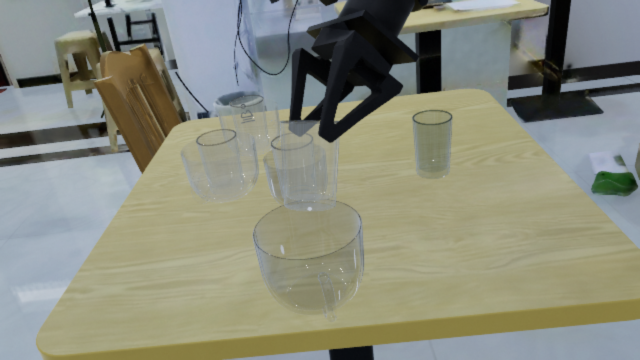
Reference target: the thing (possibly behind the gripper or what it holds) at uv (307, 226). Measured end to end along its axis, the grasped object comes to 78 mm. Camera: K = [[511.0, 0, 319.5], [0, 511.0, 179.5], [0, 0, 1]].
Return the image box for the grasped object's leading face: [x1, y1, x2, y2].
[284, 202, 335, 211]
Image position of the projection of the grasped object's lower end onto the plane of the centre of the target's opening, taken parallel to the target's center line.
[312, 224]
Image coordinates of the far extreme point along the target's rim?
[303, 200]
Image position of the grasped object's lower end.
[310, 206]
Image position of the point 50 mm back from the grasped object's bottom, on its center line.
[310, 152]
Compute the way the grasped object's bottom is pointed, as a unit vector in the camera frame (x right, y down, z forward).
[0.00, 0.99, 0.13]
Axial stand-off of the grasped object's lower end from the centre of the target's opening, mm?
18.9 mm
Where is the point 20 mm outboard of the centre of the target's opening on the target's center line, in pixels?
[304, 208]
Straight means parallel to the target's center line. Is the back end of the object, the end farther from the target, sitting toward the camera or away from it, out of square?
Away from it
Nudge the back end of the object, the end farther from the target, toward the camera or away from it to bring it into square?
Toward the camera
